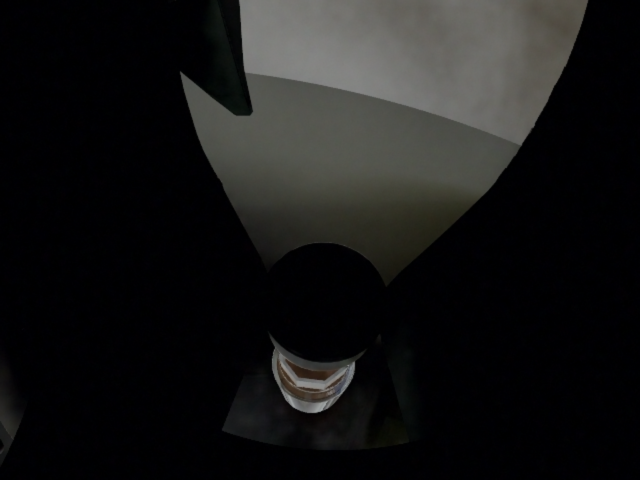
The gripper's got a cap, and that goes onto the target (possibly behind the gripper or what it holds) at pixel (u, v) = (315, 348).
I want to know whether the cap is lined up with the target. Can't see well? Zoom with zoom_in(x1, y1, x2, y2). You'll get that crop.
zoom_in(230, 240, 440, 450)
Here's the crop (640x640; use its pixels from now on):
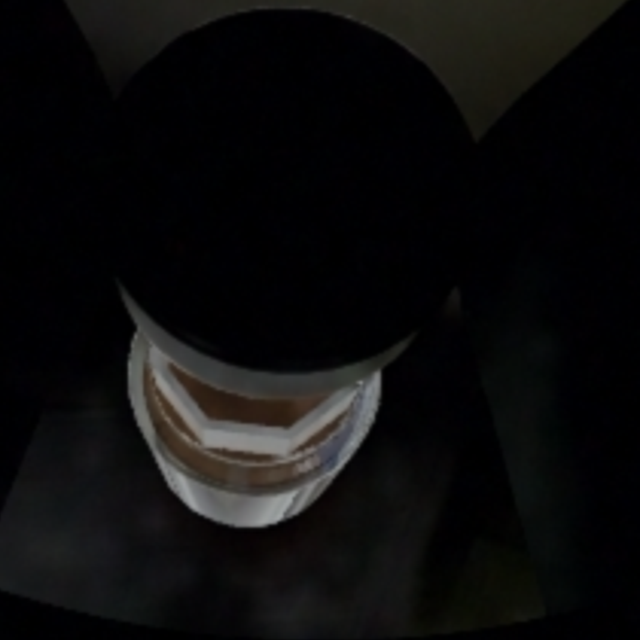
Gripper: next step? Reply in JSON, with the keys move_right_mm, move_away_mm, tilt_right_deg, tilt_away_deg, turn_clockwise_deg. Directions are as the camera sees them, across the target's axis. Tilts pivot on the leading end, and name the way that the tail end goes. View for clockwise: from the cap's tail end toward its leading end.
{"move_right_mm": -0.5, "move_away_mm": -2.1, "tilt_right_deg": 0, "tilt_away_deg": 5, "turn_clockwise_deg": 0}
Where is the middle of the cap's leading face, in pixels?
(279, 233)
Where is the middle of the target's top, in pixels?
(260, 331)
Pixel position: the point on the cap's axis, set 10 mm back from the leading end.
(285, 204)
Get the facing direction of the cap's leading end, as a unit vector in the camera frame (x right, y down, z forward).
[-0.05, 0.50, 0.86]
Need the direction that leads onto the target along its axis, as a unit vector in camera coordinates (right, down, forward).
[-0.05, 0.57, 0.82]
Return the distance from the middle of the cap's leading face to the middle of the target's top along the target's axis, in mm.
33 mm
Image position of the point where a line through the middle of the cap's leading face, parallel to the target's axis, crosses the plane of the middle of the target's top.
(266, 318)
